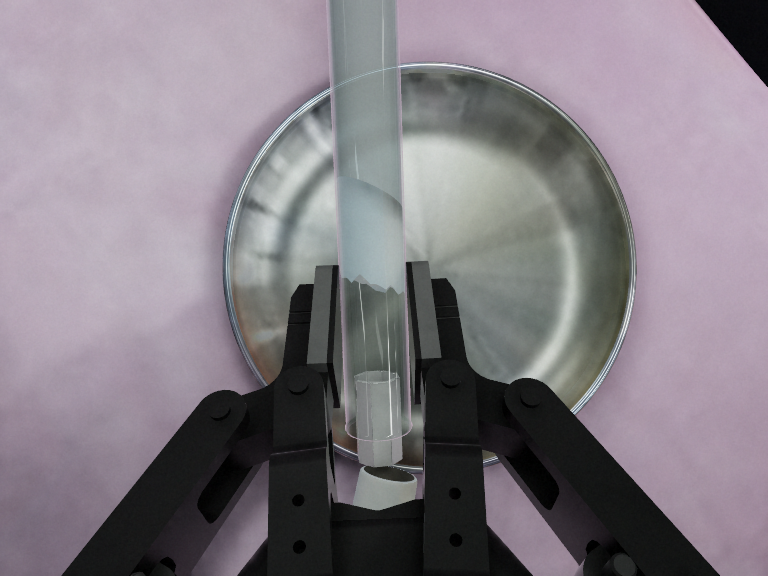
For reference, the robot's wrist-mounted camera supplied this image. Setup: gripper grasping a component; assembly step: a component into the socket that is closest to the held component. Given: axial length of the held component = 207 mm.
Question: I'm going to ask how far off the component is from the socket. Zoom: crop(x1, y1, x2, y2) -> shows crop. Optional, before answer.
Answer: crop(240, 310, 480, 550)
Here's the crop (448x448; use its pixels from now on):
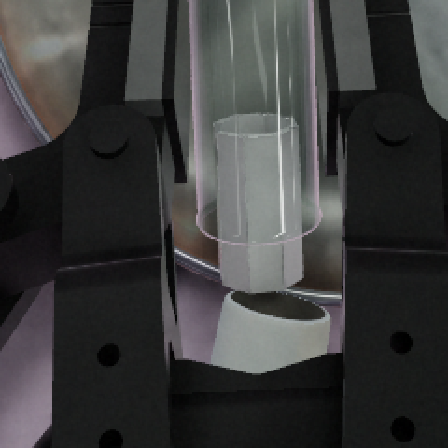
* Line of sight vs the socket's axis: 76°
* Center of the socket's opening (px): (278, 304)
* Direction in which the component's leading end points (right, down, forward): [0.04, 0.99, 0.14]

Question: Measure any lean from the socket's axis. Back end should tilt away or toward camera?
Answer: away

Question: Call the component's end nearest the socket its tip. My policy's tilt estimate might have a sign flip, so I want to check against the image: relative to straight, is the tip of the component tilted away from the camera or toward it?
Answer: The tip is tilted away from the camera.
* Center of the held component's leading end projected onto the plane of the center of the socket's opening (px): (257, 297)

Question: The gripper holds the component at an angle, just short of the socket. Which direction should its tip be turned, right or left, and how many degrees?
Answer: Left, 12 degrees

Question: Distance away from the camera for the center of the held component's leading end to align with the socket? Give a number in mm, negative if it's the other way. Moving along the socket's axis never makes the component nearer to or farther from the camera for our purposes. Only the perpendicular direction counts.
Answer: -2.1

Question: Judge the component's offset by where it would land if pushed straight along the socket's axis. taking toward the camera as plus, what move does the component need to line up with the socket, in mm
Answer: +2.1 mm
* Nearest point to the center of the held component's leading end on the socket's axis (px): (282, 281)
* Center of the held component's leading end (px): (261, 274)
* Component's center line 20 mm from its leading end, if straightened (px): (282, 156)
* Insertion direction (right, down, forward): [-0.18, 0.98, -0.06]
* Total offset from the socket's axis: 4.3 mm
